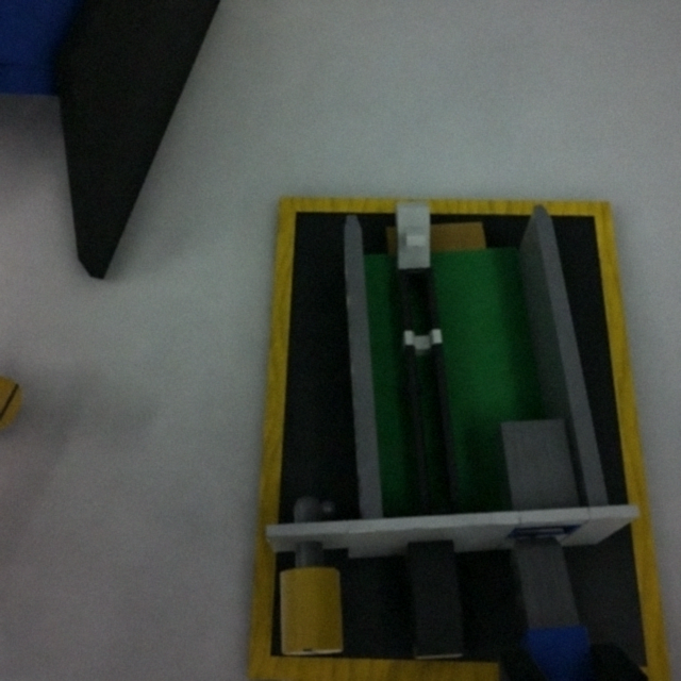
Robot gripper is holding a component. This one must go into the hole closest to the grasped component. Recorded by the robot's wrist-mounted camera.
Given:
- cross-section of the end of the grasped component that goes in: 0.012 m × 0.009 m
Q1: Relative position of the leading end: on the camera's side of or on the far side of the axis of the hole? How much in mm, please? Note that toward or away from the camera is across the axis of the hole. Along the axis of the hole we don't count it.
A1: Far side, 0.4 mm
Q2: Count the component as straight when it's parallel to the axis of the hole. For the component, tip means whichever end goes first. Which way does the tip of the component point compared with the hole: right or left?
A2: Left
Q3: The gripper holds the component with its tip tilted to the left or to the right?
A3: The tip is tilted to the left.
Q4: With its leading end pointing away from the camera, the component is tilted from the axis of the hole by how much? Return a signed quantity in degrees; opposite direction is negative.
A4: 10.2
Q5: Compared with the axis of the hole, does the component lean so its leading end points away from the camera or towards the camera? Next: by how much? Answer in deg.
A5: Away, 10.2°
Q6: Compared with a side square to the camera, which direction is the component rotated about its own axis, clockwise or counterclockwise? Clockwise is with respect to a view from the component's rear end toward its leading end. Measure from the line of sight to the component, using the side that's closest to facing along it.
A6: Clockwise
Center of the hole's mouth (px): (543, 531)
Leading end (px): (532, 541)
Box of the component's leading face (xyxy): [509, 534, 557, 548]
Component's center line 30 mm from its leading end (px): (557, 664)
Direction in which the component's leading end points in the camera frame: [-0.05, -0.81, 0.58]
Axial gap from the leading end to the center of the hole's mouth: 2.4 mm
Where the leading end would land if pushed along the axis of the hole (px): (531, 532)
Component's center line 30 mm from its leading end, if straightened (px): (552, 667)
